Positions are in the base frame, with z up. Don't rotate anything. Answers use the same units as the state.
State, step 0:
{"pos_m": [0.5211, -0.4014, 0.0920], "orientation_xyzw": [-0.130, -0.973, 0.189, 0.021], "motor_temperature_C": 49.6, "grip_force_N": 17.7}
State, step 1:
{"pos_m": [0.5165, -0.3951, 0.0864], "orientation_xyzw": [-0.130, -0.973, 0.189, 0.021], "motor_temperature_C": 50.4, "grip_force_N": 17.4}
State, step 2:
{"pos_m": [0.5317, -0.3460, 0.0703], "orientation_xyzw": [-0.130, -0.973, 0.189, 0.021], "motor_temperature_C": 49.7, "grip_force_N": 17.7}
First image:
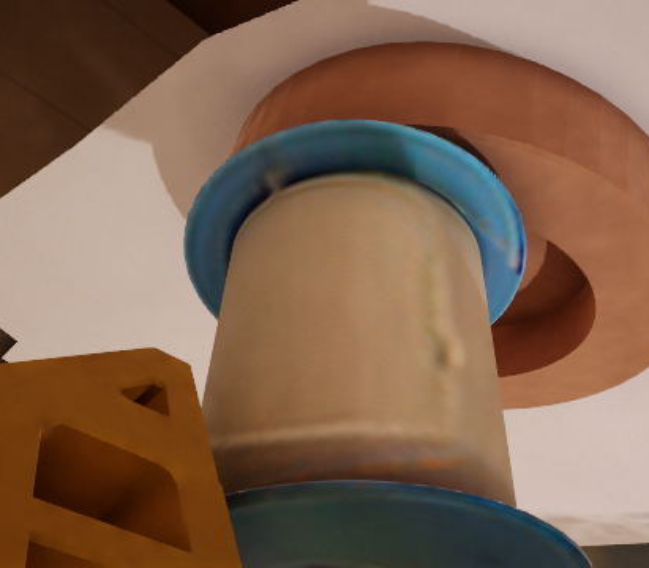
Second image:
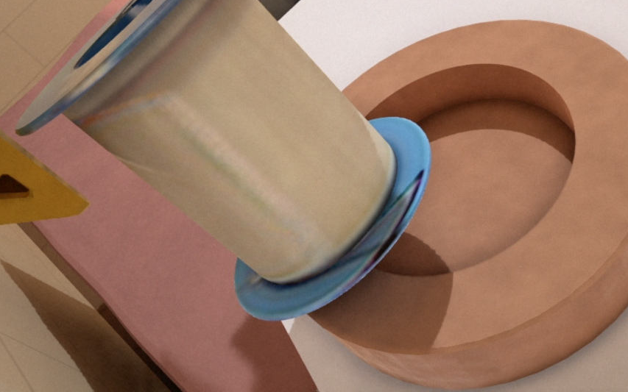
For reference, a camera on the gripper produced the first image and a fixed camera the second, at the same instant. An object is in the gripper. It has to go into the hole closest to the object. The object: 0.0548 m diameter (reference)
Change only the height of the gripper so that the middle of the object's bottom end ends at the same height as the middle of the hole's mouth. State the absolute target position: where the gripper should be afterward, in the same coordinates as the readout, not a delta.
[0.5317, -0.3460, 0.0603]
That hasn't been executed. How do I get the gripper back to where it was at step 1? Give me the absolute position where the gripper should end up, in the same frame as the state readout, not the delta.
[0.5165, -0.3951, 0.0864]
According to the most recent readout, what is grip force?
17.7 N
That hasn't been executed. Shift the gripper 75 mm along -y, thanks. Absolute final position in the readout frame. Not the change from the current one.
[0.5317, -0.4210, 0.0703]
